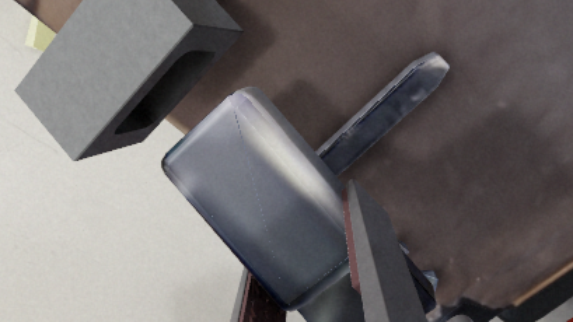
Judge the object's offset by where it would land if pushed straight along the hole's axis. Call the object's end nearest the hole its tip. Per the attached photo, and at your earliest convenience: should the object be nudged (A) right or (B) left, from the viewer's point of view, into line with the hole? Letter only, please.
B
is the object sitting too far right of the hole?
yes
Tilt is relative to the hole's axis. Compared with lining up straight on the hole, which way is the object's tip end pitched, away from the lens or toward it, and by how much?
Toward the lens, 6°
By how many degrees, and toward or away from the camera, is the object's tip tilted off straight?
6 degrees, toward the camera.
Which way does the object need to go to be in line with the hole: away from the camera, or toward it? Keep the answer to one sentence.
It needs to go away from the camera.
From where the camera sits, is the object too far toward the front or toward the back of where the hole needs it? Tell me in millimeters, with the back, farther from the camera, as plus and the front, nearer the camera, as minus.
-4.0 mm
